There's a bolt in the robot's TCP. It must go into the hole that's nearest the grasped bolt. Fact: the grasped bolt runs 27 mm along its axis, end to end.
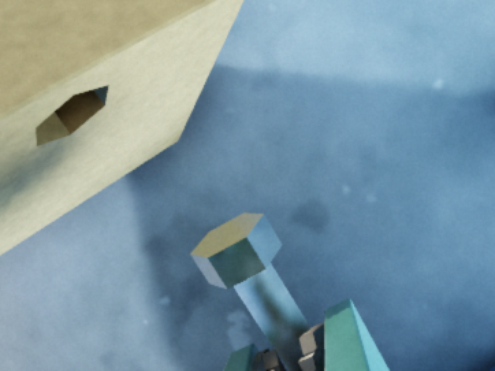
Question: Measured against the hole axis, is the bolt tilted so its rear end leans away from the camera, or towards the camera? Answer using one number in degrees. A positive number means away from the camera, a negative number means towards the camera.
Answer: 21
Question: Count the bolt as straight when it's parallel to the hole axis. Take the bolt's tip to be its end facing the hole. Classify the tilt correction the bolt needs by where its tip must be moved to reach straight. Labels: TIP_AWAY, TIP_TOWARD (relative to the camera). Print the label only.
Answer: TIP_AWAY
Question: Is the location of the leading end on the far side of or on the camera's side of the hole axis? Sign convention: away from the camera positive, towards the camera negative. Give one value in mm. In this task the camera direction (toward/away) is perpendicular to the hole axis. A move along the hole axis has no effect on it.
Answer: -0.2
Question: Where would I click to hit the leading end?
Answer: (226, 234)
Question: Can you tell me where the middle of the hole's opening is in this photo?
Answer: (72, 116)
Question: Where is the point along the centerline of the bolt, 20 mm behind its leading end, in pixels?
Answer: (298, 347)
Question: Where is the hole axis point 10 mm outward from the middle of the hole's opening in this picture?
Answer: (113, 173)
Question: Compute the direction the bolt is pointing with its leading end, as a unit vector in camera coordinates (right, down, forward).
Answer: [-0.50, -0.85, -0.15]
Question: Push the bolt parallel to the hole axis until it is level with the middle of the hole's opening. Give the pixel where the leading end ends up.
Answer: (113, 85)
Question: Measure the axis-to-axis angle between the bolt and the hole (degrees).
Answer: 21°
